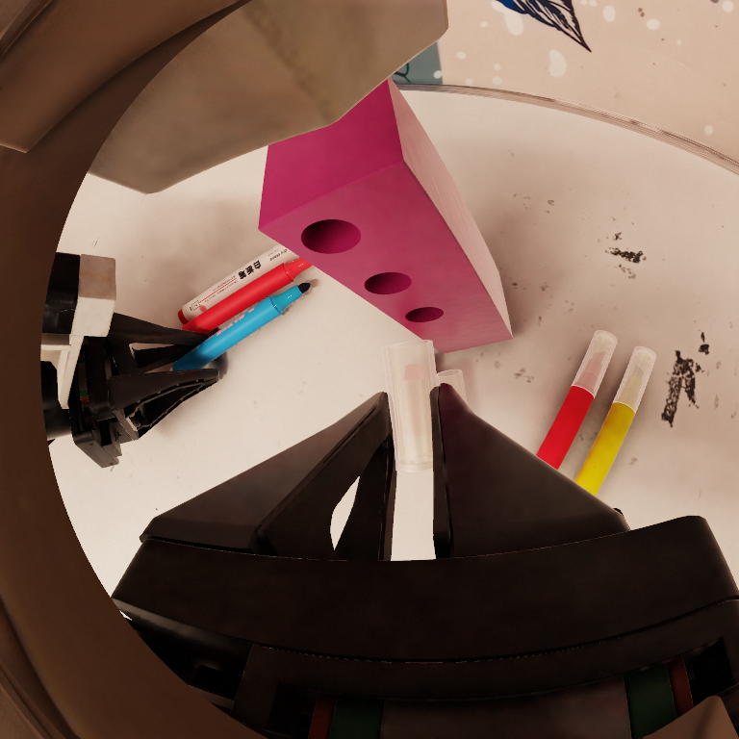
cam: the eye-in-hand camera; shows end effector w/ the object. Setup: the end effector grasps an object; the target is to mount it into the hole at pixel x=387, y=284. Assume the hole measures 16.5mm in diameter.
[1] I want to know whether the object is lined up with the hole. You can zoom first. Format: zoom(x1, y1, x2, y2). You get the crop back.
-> zoom(230, 150, 630, 550)
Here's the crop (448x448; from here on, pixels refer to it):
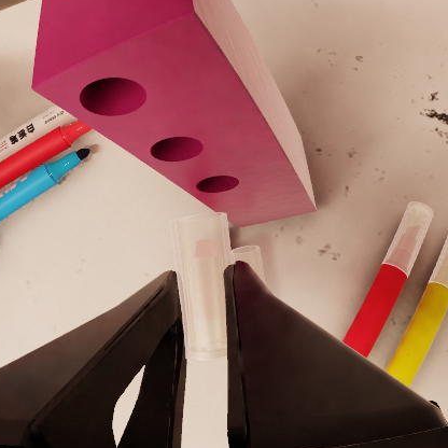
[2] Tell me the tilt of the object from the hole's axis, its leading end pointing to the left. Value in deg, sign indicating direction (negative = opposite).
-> 1
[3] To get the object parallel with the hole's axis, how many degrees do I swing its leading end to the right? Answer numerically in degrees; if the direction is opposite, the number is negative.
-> 1
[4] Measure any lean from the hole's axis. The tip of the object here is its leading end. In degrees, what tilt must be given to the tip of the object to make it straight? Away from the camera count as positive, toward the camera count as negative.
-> +12°
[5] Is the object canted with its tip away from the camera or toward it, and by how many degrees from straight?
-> Tip toward the camera, 12°
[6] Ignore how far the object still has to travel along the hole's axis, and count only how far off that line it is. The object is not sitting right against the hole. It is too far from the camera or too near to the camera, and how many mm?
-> Too near to the camera, by 11.5 mm.
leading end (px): (198,217)
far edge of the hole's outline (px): (178,161)
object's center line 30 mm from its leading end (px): (210,331)
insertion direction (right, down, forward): [-0.07, -0.96, 0.25]
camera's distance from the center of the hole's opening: 12.9 cm
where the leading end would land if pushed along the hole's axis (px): (188,129)
